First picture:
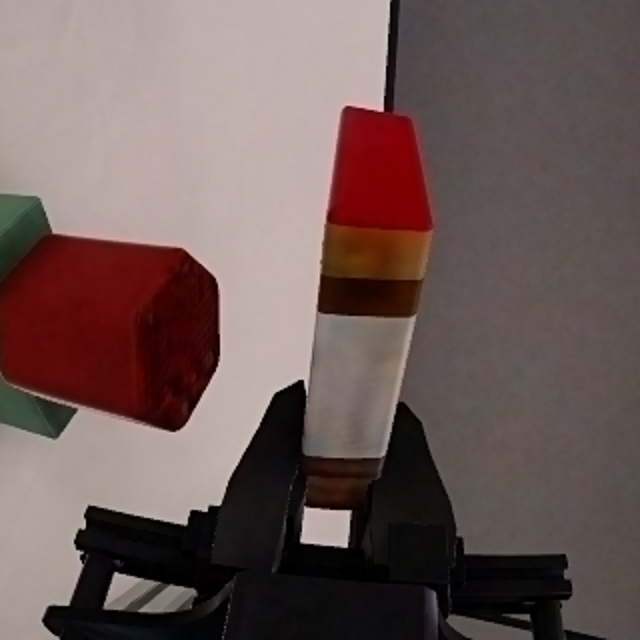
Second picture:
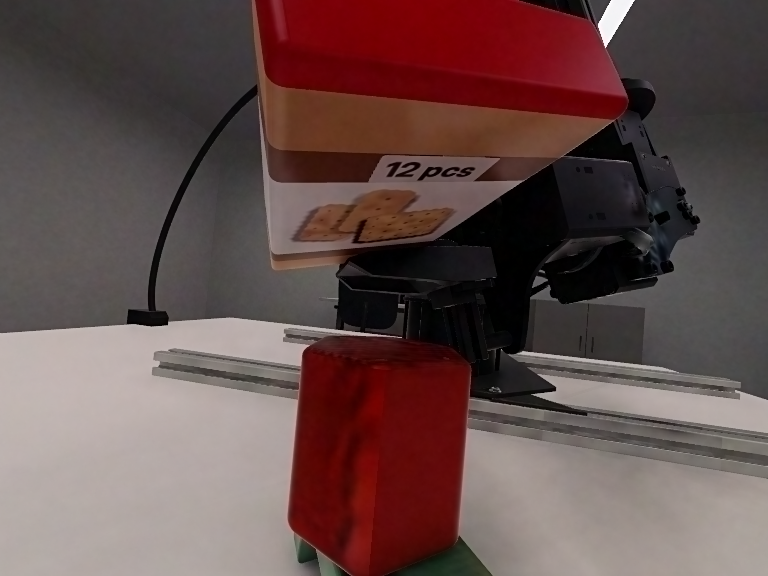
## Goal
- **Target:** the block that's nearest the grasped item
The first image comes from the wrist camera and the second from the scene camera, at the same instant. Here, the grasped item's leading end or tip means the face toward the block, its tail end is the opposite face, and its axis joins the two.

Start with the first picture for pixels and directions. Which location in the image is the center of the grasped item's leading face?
(316, 310)
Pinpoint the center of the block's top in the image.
(185, 341)
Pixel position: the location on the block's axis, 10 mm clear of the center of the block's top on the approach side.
(225, 347)
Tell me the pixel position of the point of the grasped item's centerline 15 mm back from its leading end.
(387, 318)
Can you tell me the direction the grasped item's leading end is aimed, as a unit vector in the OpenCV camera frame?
[-0.99, -0.11, 0.00]
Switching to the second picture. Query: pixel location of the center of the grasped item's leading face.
(385, 223)
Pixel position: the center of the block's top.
(386, 346)
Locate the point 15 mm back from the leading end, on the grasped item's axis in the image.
(373, 163)
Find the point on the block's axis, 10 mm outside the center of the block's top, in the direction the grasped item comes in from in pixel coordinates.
(389, 308)
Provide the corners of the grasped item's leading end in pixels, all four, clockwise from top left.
(264, 52), (638, 112), (410, 258), (272, 272)
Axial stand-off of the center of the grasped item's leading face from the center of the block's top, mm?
30 mm
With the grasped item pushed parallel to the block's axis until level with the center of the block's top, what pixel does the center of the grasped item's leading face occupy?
(374, 353)
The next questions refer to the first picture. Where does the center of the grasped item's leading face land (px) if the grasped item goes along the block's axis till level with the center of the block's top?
(189, 295)
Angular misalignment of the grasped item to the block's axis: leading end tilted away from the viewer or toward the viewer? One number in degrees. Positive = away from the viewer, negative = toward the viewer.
-16
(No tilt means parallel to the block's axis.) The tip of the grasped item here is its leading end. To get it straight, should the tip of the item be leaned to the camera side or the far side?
Lean it 16° to the far side.
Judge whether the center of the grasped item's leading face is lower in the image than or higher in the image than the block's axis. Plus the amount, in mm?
higher, 10 mm
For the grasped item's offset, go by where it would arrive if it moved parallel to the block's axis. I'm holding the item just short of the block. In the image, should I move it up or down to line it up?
down
